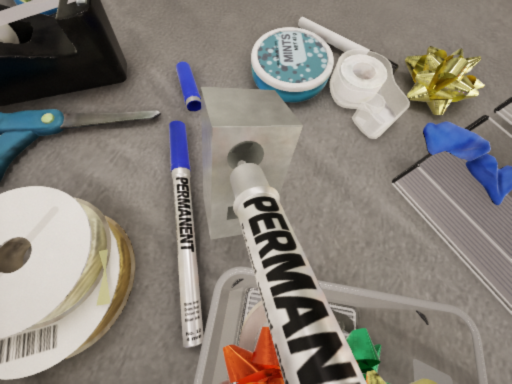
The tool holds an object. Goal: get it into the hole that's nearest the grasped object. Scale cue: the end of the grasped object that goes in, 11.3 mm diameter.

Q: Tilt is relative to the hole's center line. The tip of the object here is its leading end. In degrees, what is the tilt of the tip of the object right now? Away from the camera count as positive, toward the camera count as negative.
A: +3°
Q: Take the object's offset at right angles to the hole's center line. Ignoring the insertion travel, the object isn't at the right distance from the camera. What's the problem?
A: It's too close to the camera.
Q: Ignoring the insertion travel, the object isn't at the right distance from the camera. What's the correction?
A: Move it farther from the camera.
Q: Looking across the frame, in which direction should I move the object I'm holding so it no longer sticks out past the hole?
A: To the right.
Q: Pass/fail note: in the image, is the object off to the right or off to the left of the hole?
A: Off to the left
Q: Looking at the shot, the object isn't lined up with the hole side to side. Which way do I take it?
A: Right
